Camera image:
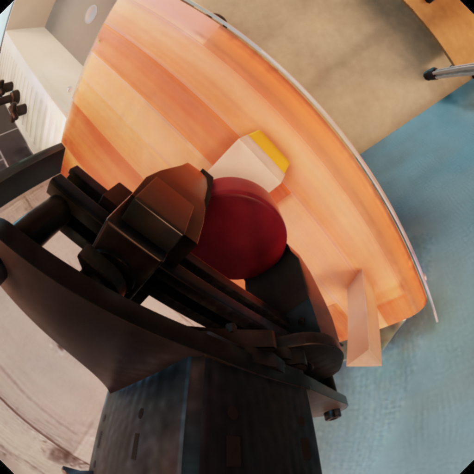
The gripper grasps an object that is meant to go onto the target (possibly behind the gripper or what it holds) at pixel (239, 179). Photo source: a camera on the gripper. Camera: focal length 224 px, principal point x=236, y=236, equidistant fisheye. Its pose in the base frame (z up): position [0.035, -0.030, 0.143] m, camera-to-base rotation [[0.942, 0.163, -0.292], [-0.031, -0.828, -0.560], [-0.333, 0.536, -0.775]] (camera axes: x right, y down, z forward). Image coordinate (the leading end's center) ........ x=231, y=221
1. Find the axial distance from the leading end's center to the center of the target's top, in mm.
22.6
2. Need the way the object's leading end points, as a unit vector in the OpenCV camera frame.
[0.05, -0.58, 0.81]
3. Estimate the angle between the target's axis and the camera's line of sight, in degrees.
27
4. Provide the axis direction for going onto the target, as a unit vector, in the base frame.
[0.00, 0.00, -1.00]
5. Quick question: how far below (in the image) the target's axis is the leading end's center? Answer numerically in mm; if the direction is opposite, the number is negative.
10.3
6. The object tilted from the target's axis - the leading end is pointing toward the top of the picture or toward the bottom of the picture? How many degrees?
1 degree up
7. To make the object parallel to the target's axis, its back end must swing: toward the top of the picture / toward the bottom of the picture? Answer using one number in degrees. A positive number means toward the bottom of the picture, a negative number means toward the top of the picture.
-1
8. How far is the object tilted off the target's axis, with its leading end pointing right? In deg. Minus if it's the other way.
-17
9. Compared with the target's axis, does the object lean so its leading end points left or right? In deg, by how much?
17 degrees left
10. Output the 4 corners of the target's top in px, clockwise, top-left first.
x=238, y=137, x=281, y=183, x=240, y=216, x=202, y=176
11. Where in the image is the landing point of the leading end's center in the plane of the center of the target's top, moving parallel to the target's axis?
x=247, y=199
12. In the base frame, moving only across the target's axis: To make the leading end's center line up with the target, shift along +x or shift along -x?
-x
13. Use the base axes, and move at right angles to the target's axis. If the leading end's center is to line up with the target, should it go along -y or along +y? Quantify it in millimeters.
10.5 mm +y
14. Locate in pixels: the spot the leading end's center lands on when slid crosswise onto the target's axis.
x=221, y=197
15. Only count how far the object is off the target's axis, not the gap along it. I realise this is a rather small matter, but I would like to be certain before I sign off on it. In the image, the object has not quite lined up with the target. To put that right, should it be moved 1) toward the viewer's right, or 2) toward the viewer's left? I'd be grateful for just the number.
2
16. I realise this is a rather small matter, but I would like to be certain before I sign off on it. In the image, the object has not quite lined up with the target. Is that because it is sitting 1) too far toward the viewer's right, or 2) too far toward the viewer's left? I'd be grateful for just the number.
1
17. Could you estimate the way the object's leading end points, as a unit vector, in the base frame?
[-0.29, 0.03, -0.96]
